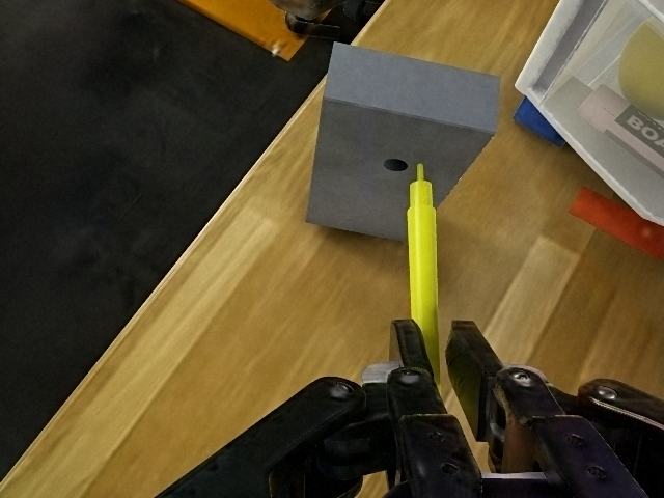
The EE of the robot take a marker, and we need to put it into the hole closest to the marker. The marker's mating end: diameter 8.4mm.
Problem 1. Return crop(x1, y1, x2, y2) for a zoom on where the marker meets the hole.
crop(360, 80, 510, 230)
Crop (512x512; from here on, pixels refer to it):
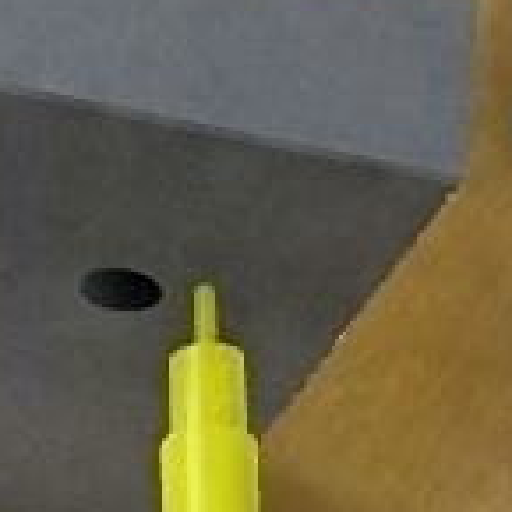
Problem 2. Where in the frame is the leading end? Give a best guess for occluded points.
[204, 285]
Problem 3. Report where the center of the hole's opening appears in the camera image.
[120, 290]
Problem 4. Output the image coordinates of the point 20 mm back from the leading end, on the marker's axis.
[209, 441]
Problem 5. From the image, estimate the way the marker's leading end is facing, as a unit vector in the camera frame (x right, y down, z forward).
[0.03, -0.94, 0.34]
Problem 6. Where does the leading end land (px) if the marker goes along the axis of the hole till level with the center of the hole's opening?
[210, 234]
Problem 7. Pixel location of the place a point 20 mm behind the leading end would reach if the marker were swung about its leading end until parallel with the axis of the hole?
[185, 439]
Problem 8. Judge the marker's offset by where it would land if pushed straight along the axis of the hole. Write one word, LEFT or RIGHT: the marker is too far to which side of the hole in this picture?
RIGHT
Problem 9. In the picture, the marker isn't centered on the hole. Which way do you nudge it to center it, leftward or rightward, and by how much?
Leftward, 10.0 mm
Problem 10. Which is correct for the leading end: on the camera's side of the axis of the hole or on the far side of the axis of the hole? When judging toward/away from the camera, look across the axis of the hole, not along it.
camera's side
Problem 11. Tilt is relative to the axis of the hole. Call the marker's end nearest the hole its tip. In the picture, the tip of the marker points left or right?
left
